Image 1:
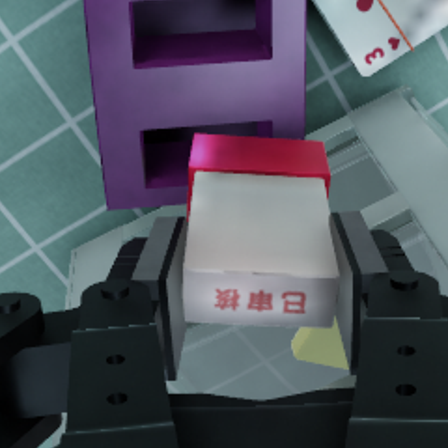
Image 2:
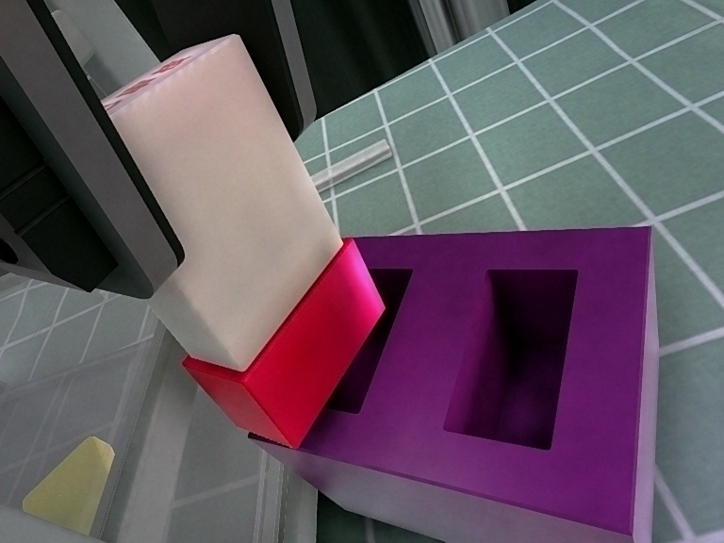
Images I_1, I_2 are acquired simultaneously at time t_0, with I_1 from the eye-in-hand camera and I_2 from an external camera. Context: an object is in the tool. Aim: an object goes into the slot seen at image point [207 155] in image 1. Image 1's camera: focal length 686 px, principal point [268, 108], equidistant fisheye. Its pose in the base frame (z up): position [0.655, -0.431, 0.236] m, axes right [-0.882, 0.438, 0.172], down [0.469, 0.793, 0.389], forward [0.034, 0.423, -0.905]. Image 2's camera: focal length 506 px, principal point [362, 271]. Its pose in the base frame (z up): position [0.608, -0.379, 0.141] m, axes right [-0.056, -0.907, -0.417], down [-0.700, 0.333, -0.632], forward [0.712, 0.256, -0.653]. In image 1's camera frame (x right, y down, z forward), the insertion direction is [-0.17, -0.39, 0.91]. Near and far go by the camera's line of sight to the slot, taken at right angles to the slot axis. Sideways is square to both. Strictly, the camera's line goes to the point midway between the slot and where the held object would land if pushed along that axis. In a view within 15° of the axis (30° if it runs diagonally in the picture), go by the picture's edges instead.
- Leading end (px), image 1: [256, 163]
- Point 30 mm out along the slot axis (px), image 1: [218, 206]
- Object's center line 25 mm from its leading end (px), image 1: [257, 207]
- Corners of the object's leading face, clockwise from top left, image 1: [194, 132], [323, 140], [317, 193], [192, 185]
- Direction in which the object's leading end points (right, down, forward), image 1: [-0.03, -0.39, 0.92]
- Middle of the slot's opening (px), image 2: [353, 332]
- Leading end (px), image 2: [315, 364]
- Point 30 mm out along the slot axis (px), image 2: [290, 250]
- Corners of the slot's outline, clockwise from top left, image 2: [348, 268], [413, 269], [358, 414], [287, 400]
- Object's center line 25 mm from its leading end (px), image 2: [261, 281]
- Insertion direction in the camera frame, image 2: [0.42, 0.63, 0.65]
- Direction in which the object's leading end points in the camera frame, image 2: [0.35, 0.74, 0.58]
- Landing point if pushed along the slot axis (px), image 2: [331, 382]
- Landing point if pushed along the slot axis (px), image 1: [252, 151]
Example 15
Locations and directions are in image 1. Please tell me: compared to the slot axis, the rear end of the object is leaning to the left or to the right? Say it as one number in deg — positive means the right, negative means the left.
-8
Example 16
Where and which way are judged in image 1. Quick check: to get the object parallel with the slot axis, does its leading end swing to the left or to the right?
Left
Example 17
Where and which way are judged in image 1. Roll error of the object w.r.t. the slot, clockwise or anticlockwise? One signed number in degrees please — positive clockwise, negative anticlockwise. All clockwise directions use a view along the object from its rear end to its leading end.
5
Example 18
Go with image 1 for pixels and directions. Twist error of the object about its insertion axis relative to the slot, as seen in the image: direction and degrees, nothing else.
clockwise 5°
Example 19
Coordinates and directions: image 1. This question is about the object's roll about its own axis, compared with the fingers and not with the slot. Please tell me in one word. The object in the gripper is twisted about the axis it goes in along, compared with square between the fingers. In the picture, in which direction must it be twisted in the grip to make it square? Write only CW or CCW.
CCW
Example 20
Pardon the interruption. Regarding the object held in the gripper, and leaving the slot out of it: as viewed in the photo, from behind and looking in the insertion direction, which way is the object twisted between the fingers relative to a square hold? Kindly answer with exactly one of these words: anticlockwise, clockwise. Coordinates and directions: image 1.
clockwise
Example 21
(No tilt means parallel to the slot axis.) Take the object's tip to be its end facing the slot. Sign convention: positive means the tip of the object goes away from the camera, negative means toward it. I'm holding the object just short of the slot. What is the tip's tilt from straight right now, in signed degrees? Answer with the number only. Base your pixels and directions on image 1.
2
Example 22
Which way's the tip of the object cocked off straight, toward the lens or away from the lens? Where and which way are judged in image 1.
Away
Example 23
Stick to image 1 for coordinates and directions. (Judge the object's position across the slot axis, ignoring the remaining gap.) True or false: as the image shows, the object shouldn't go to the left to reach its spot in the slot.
False
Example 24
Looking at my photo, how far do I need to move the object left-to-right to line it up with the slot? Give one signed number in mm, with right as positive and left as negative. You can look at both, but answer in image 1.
-13 mm
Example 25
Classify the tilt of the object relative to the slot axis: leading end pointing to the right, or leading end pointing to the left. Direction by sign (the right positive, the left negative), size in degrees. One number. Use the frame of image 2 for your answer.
-7
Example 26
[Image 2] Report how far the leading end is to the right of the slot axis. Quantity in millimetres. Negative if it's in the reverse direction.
-11
